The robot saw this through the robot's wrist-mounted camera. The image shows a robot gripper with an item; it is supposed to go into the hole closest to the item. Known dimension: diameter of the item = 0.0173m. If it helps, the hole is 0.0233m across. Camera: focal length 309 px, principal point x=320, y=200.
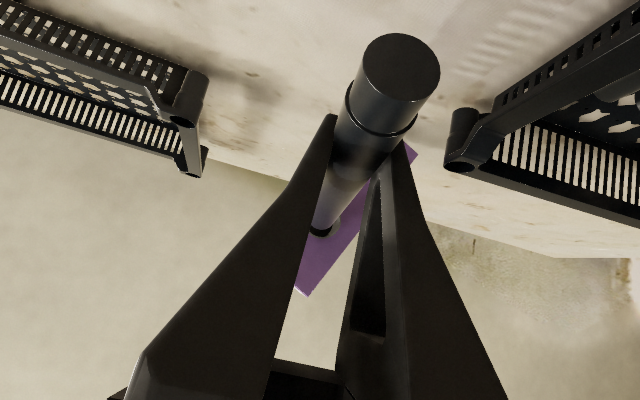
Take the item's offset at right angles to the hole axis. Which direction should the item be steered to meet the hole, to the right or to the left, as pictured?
It should be steered to the right.

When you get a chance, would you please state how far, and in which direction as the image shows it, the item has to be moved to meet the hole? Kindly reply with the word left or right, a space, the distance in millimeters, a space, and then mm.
right 2 mm

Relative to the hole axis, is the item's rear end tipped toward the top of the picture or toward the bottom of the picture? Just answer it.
Up

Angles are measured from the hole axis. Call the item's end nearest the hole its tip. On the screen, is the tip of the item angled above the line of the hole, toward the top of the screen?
No

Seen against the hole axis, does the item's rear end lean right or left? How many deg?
Left, 6.2 degrees

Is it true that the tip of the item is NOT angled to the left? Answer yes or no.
yes

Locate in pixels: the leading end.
x=321, y=215

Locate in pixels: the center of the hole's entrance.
x=322, y=218

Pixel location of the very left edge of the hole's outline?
x=303, y=218

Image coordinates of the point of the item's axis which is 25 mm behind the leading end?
x=326, y=206

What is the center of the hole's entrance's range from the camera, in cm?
19.7 cm

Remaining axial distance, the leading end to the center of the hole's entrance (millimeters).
Unclear from nearly end-on: roughly 0 to 10 mm. A look from the side would help.

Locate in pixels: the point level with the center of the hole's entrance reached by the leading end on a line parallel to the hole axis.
x=319, y=217
